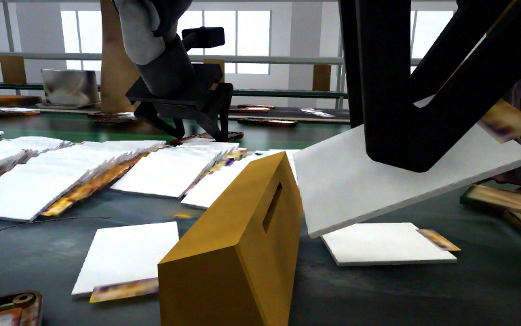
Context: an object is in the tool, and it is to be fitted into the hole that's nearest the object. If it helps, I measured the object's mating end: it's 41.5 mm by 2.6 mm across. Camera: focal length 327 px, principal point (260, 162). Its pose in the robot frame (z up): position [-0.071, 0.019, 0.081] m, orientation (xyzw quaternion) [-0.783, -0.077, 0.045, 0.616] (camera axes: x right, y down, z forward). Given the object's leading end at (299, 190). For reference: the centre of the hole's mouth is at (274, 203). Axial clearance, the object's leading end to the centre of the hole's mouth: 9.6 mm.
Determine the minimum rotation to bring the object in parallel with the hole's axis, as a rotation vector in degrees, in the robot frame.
[0, 6, 0]
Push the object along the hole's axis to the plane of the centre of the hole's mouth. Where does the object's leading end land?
(272, 197)
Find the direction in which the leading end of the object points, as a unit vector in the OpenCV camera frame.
[-0.89, 0.38, 0.25]
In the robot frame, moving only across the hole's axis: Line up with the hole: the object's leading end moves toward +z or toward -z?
-z
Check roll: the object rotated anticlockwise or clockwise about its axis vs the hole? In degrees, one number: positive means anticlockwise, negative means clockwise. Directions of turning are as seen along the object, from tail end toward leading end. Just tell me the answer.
24
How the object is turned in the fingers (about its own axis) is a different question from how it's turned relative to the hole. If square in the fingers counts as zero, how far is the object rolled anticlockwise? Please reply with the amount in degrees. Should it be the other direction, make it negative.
27
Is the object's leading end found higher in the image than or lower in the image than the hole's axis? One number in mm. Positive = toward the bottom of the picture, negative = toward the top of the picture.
-1.8
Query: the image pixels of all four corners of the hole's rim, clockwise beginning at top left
(279, 180), (282, 188), (265, 234), (261, 224)
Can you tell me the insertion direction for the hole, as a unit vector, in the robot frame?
[-0.93, 0.00, -0.36]
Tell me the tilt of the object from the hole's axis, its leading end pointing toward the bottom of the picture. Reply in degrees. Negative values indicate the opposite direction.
6
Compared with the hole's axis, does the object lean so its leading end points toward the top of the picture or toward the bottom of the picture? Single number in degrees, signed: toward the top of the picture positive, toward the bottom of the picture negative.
-6
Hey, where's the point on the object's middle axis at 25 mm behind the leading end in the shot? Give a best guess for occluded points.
(372, 161)
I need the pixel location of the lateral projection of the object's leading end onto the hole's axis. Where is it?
(301, 195)
